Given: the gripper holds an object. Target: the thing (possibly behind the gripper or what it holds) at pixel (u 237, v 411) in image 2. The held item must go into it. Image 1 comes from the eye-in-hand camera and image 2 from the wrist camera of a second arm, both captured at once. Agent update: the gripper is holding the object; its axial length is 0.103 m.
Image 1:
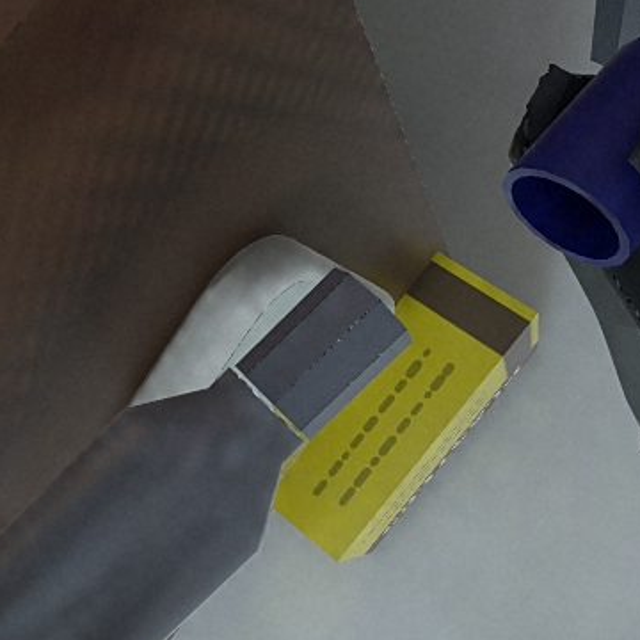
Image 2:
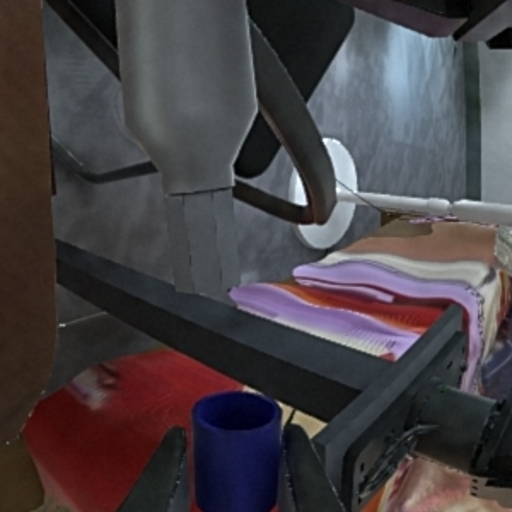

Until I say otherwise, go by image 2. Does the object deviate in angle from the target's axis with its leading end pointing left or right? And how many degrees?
7° right
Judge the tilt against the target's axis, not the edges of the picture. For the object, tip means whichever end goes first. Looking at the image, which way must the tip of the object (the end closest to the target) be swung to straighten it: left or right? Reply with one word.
left
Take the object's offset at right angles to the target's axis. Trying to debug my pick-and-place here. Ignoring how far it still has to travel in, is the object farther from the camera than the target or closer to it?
Farther
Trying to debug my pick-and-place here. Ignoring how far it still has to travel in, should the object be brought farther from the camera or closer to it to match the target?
Closer
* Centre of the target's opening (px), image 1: (563, 218)
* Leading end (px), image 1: (373, 304)
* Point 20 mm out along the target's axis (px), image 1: (456, 334)
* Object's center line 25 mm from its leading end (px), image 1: (235, 438)
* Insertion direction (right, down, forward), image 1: [0.68, -0.74, 0.00]
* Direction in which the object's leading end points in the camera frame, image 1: [0.70, -0.71, -0.11]
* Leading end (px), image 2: (208, 284)
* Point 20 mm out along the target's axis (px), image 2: (238, 314)
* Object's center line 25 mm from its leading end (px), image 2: (194, 157)
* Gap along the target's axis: 23.5 mm
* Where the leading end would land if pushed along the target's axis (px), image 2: (208, 391)
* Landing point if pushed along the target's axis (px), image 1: (495, 171)
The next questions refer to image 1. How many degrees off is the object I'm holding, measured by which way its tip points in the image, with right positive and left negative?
3°
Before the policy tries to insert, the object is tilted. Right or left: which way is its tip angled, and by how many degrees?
Right, 3 degrees
